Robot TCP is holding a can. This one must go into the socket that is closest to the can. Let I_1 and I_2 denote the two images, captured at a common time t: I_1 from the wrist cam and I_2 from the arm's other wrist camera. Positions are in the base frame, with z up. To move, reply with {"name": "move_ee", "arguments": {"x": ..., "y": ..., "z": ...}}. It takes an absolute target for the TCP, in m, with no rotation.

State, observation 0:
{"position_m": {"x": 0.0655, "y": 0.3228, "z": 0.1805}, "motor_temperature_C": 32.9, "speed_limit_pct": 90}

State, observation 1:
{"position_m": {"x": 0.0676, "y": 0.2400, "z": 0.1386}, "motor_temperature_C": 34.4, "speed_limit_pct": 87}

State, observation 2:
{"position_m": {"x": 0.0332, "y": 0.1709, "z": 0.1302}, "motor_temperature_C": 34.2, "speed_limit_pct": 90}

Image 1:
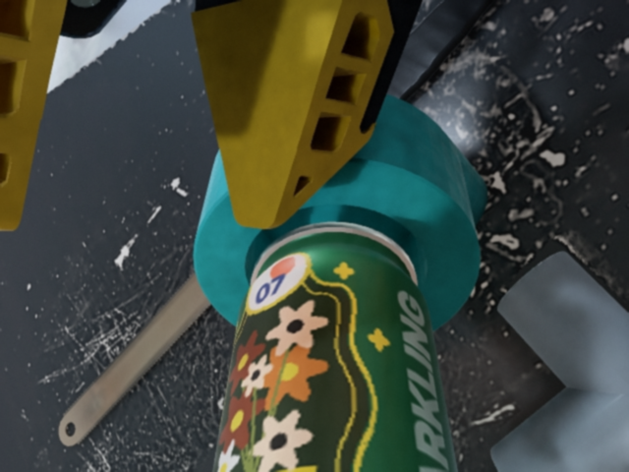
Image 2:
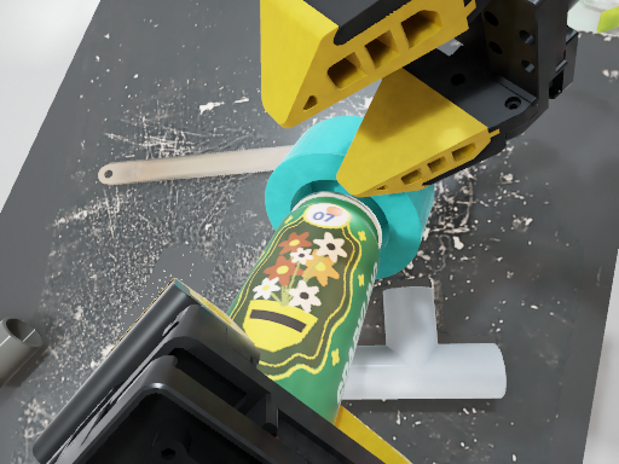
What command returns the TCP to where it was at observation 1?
{"name": "move_ee", "arguments": {"x": 0.0676, "y": 0.2400, "z": 0.1386}}
